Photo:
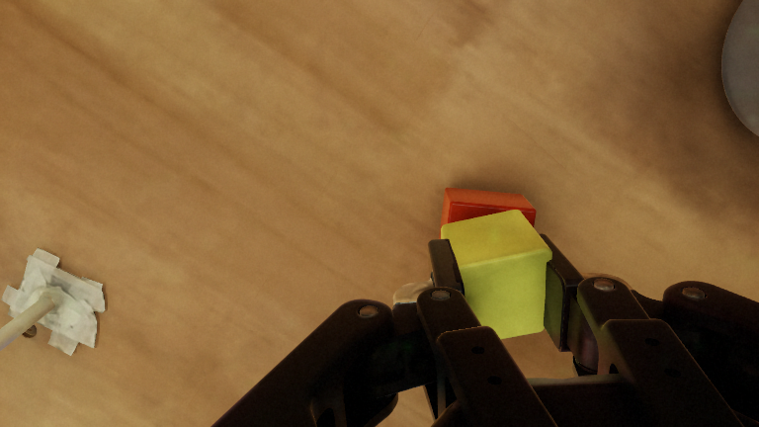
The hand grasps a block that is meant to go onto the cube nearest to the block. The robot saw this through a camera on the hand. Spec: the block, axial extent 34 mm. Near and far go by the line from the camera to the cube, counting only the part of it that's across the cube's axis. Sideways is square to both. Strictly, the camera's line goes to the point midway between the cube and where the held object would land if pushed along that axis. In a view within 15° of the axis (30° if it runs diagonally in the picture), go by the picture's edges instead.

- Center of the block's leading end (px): [479, 252]
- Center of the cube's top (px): [487, 246]
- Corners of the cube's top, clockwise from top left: [449, 201], [537, 209], [524, 290], [440, 282]
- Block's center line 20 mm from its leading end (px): [491, 278]
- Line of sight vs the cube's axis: 20°
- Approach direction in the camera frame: [0.06, -0.24, 0.97]
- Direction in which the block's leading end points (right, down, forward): [0.00, -0.35, 0.94]
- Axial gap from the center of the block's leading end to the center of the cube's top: 9.6 mm
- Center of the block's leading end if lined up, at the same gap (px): [491, 254]
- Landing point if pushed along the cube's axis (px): [476, 244]
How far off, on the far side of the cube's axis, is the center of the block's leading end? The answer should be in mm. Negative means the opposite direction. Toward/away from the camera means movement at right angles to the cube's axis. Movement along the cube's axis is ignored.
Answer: -2.8
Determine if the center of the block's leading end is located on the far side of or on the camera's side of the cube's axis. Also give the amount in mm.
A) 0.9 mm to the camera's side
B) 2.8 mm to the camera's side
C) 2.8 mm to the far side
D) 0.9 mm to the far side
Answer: B
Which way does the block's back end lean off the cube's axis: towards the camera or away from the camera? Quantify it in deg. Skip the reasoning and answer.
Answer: 8° away
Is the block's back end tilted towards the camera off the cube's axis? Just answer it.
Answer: No
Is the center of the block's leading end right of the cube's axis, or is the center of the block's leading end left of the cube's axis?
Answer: Left
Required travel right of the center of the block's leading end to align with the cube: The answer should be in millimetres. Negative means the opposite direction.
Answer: +3.6
